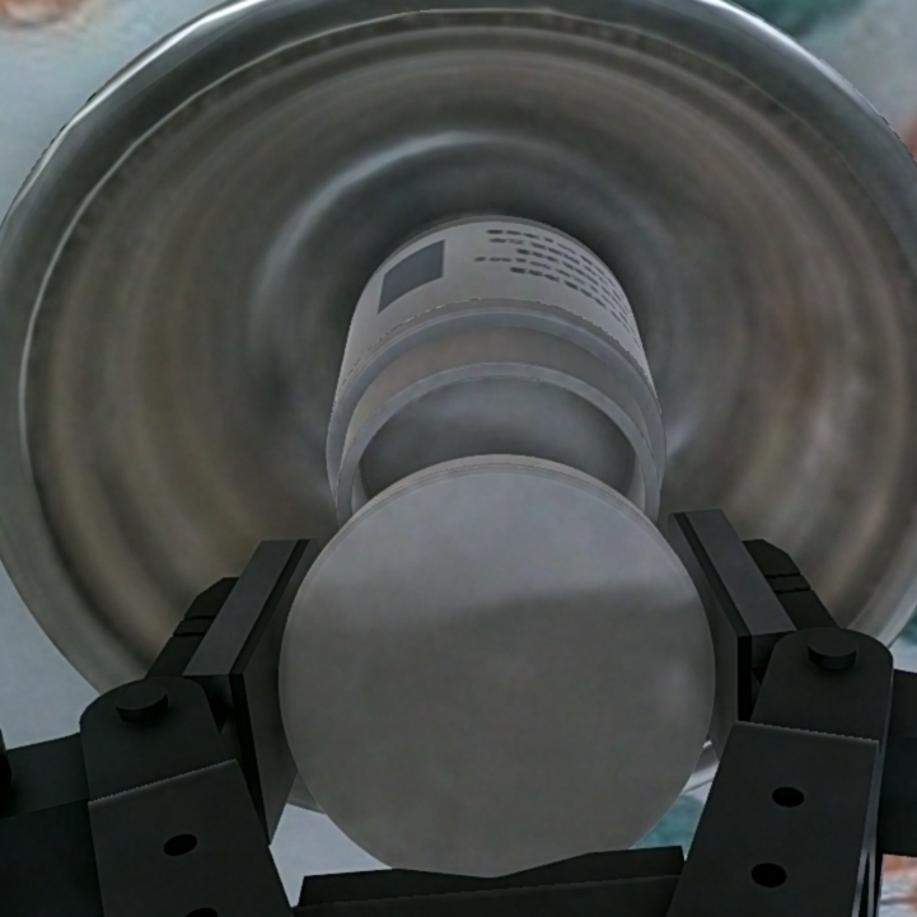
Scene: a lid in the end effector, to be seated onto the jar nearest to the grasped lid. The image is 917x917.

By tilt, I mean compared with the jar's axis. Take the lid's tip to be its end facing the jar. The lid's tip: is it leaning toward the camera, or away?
away

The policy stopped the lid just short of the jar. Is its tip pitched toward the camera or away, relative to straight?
Its tip is pitched away from the camera.

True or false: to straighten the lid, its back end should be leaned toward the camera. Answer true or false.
false

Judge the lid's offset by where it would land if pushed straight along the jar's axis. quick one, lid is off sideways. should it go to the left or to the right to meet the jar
to the right

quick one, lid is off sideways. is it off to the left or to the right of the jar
to the left

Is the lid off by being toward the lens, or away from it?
Away from the lens, 12 mm.

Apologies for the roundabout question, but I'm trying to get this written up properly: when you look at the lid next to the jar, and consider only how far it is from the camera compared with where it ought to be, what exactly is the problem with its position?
It's too far from the camera
